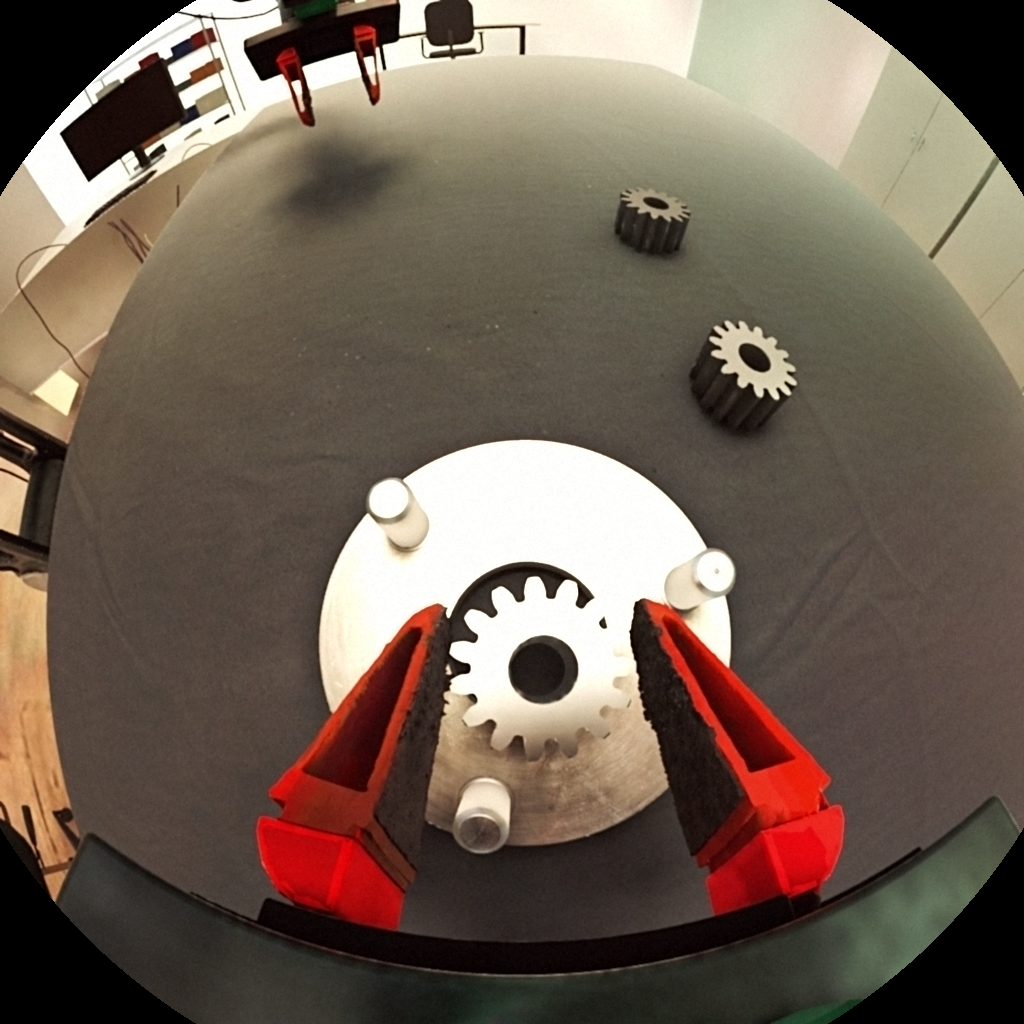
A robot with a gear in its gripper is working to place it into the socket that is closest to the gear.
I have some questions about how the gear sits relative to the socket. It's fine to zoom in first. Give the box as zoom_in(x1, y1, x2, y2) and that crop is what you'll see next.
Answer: zoom_in(370, 520, 700, 850)
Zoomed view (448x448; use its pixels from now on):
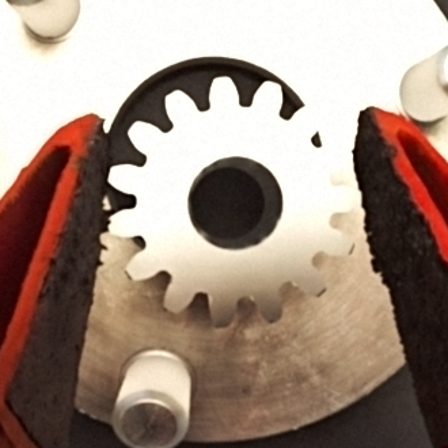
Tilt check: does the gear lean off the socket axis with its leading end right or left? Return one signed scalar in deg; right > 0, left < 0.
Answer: 0
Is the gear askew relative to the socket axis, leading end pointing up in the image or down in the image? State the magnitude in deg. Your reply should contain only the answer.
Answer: down, 2°
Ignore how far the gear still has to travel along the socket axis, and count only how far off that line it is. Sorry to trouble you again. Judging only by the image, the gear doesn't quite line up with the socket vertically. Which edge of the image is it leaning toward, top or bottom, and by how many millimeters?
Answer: Bottom, 8.7 mm
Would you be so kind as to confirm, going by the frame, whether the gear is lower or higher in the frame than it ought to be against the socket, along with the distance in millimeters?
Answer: Lower, 8.7 mm
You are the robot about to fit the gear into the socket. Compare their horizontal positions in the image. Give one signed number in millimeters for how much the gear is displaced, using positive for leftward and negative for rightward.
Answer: -2.4 mm
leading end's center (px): (227,203)
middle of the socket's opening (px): (214,163)
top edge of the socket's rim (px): (213,55)
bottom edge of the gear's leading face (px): (228,303)
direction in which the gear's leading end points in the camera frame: [0.01, 0.37, 0.93]
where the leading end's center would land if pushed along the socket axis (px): (224,201)
